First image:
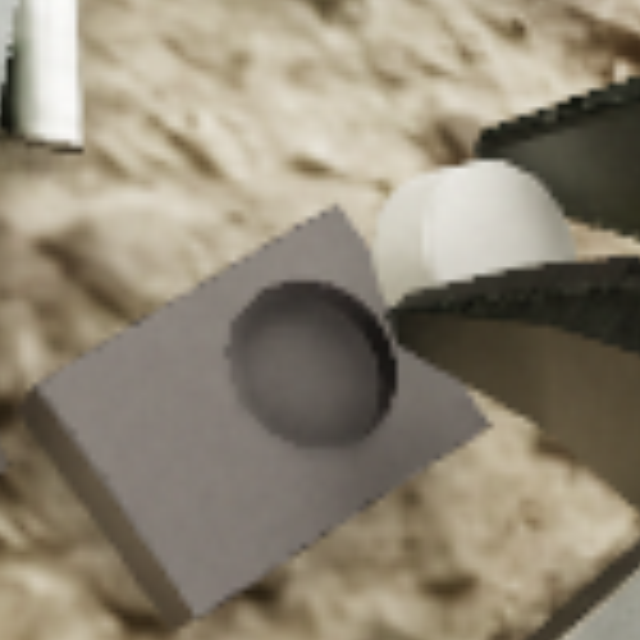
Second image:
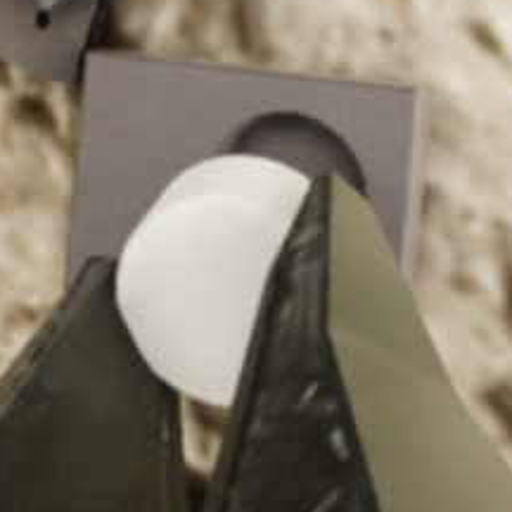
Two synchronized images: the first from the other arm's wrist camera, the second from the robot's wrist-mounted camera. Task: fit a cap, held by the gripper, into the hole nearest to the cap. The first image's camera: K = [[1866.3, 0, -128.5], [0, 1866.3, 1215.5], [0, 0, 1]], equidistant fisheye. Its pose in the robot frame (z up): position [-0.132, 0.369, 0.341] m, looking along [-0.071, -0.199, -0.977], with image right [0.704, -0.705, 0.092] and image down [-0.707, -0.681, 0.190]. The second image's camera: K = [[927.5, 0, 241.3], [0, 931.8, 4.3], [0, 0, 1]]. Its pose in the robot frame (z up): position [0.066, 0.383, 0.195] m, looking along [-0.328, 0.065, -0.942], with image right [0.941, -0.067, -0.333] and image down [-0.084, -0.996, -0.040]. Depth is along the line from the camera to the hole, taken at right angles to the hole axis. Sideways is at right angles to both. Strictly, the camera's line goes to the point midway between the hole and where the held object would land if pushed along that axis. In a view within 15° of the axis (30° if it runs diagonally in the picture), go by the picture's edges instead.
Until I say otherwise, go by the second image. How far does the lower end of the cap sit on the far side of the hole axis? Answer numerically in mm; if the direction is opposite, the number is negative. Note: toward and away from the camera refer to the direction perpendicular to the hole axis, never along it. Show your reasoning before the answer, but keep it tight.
The second image: leading end at [249, 252], hole at [283, 195]
The first image: leading end at [447, 264], hole at [313, 363]
Let g be the gap along the axis, d the offset away from the second image's camera, and s the offset downward in the second image
s ≈ 5.0 mm
In the second image it looks 8.1 mm out along the axis: 0.33 g + 0.94 d - 0.04 s = 8.1
In the first image it looks 27.8 mm out along the axis: 0.41 g - 0.77 d + 0.49 s = 27.8
Solving: g = 47.3 mm, d = -7.8 mm
Answer: -7.8

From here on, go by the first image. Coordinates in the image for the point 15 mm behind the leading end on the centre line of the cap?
[505, 252]

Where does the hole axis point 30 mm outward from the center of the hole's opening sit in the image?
[370, 321]

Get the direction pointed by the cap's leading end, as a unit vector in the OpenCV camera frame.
[-0.33, -0.30, 0.90]

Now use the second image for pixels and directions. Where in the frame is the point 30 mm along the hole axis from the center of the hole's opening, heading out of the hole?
[230, 224]

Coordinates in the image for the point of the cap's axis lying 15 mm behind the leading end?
[223, 306]

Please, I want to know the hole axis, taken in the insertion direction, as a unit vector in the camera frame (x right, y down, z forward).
[0.33, 0.04, 0.94]

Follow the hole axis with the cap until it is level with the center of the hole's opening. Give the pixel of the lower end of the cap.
[329, 199]

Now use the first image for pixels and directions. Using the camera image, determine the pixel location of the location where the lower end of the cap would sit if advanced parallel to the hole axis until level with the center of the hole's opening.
[349, 337]

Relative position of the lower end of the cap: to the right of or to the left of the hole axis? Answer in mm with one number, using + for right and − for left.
7.1

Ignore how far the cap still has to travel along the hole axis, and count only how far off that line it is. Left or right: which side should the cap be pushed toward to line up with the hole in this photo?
left
